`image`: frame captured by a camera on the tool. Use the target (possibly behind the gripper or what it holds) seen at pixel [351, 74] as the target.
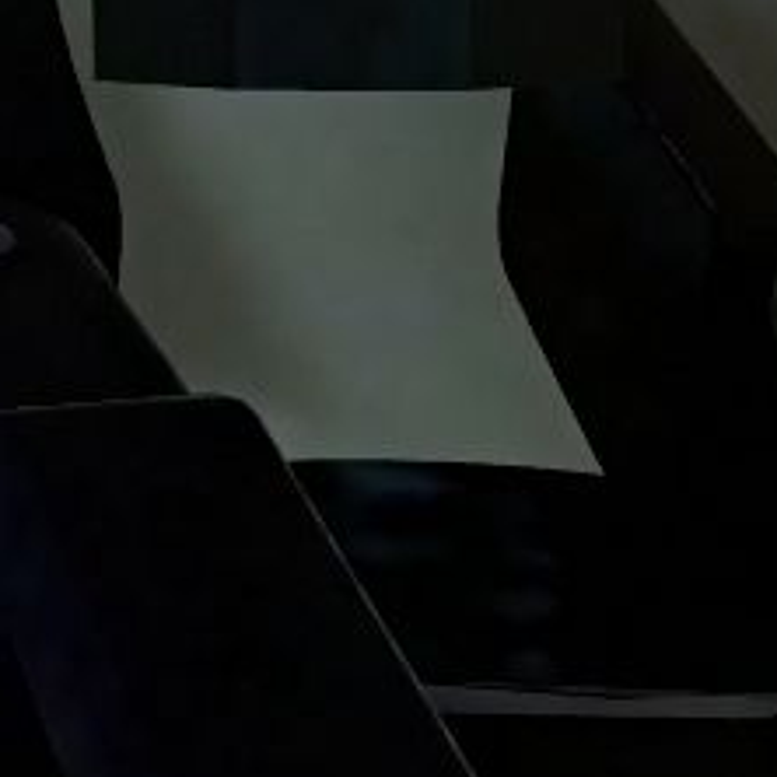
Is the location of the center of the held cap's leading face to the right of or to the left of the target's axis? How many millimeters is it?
right, 2 mm
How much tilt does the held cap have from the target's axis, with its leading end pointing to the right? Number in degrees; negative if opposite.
-1
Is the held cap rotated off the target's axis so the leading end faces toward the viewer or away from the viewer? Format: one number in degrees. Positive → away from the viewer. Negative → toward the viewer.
+21
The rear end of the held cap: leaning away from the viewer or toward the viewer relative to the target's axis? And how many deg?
toward, 21°
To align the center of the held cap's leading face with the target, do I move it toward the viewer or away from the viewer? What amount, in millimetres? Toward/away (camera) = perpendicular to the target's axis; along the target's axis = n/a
Can't tell exactly from this view: somewhere between 13 mm toward and 0 mm. A closer look or another angle would help.
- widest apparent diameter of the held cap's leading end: 654 px
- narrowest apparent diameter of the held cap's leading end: 93 px
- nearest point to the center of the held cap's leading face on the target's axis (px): (360, 522)
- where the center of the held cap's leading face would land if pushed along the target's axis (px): (386, 71)
